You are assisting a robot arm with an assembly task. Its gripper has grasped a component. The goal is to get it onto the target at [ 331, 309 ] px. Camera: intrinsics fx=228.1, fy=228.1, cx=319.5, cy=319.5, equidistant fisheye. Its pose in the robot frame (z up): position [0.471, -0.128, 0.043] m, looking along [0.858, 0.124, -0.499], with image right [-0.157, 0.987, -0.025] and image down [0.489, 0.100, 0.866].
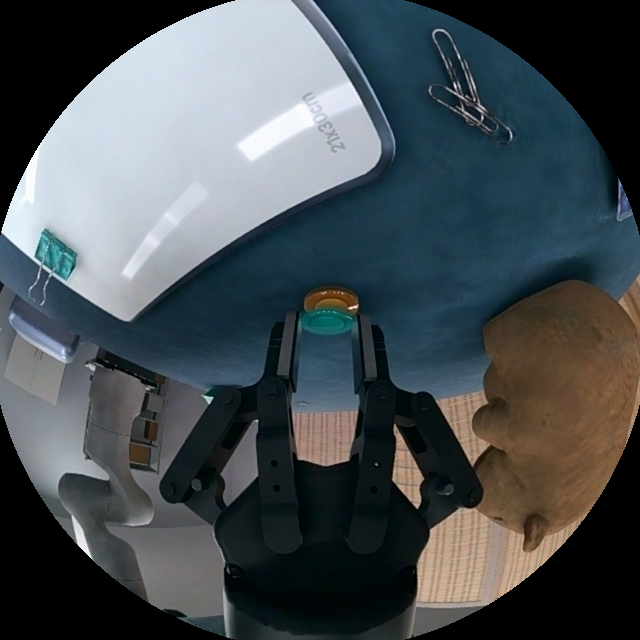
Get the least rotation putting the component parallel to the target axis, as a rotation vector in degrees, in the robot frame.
[0, -3, 0]
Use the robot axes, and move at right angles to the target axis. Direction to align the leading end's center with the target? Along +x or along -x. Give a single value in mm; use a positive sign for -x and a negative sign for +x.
2.2
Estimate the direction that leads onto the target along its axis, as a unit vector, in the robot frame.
[0.00, 0.00, -1.00]
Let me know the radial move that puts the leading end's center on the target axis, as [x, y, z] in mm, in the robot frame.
[-2.2, 1.7, 0.0]
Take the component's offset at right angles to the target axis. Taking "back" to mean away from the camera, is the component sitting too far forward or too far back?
too far back
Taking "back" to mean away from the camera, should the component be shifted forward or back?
forward
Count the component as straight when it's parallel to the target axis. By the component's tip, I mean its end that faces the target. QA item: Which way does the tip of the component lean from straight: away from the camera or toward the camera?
The tip leans 3° toward the camera.
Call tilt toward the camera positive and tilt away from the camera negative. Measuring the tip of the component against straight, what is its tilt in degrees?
+3°
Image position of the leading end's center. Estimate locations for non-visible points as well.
[327, 315]
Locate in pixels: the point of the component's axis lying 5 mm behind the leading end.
[327, 323]
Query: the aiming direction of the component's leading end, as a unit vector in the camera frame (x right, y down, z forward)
[0.04, -0.89, 0.45]
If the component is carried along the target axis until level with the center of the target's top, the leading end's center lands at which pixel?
[327, 311]
